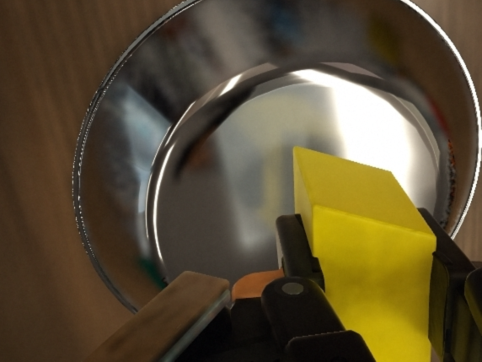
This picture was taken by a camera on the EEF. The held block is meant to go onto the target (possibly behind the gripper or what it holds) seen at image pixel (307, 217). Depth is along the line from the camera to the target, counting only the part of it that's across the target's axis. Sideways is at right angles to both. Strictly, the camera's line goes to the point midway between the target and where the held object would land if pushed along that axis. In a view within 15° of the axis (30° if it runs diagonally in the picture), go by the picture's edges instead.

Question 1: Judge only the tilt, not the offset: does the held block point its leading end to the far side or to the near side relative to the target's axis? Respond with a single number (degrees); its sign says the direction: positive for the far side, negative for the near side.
9

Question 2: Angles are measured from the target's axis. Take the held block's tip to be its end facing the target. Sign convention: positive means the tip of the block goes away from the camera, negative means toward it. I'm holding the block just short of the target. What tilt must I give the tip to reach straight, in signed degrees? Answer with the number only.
-9

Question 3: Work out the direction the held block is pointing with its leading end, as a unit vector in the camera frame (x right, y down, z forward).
[0.02, -0.34, 0.94]

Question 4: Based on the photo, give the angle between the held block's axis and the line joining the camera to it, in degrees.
27 degrees

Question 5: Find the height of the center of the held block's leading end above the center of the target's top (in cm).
1.03 cm

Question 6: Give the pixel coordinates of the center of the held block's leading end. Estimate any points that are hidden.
(342, 223)

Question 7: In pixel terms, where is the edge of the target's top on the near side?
(224, 98)

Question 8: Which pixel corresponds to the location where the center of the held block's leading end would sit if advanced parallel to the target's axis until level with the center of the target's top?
(330, 206)

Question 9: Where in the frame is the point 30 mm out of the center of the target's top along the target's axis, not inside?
(343, 272)

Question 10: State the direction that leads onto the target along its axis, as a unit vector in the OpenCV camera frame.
[-0.17, -0.39, 0.91]

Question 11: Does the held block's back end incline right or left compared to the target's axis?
left

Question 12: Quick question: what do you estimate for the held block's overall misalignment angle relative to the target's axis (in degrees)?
11 degrees
